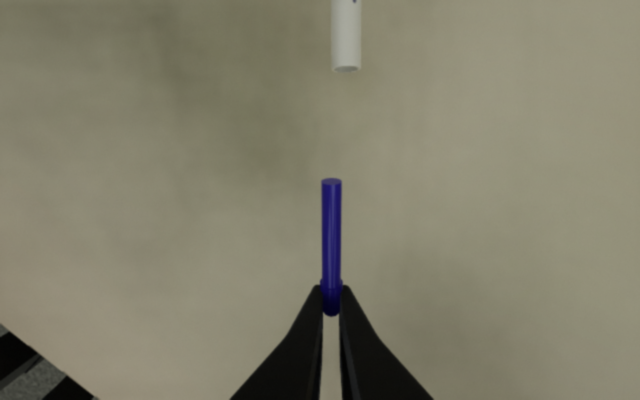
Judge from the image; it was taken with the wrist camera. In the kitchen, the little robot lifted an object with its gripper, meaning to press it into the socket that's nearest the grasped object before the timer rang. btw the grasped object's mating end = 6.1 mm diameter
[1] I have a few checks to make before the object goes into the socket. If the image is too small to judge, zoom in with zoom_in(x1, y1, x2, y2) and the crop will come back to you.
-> zoom_in(130, 0, 470, 340)
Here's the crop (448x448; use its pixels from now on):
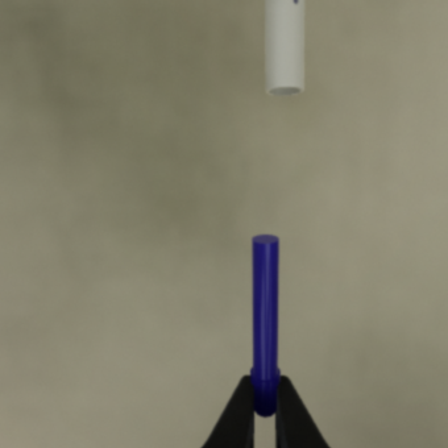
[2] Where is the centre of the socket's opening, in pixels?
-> (284, 91)
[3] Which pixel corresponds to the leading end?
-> (265, 238)
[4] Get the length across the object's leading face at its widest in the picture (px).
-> 27 px
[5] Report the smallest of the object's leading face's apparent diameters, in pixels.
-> 9 px
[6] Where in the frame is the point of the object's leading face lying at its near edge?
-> (265, 243)
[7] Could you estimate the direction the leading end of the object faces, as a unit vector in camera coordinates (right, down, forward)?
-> [-0.02, -0.92, -0.40]
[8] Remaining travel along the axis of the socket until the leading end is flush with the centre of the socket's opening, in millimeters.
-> 31.4 mm
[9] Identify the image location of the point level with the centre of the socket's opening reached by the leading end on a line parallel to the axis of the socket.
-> (263, 85)
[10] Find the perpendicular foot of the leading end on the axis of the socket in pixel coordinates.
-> (284, 235)
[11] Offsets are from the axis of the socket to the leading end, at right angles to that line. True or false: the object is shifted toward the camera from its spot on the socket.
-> True
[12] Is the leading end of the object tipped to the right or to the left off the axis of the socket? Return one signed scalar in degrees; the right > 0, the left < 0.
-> 0.9
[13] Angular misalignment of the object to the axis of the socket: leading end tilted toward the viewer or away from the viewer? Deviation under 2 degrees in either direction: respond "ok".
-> Toward
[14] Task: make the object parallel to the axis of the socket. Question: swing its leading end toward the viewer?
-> No
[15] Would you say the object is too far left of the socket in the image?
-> Yes
